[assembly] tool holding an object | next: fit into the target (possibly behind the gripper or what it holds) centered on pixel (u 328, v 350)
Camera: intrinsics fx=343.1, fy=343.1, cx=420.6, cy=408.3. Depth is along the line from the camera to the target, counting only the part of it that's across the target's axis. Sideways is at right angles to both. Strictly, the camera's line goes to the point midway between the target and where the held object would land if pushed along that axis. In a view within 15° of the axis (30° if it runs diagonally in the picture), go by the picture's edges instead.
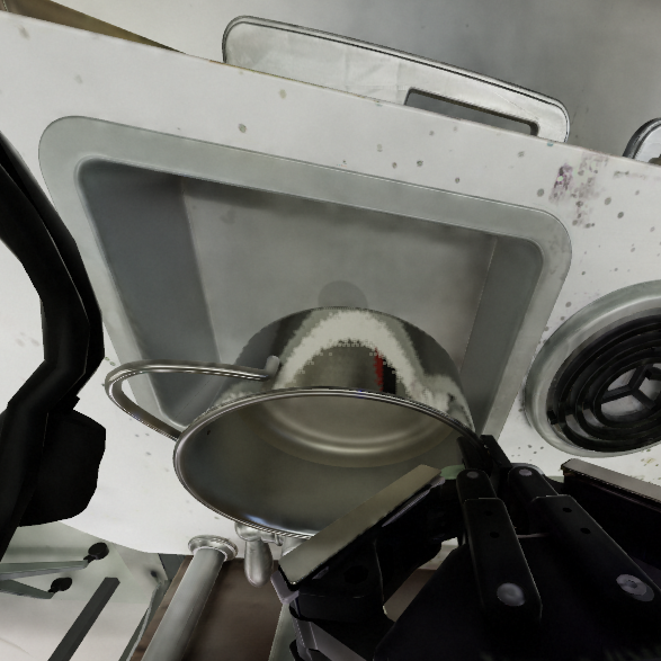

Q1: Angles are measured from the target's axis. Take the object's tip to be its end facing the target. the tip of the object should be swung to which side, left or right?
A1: right

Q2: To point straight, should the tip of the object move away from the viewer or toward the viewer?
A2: away

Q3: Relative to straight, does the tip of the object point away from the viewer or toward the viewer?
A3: toward

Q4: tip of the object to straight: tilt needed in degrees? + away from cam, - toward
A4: +11°

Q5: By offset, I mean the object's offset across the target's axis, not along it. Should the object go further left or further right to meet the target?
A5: left

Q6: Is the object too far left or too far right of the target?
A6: right
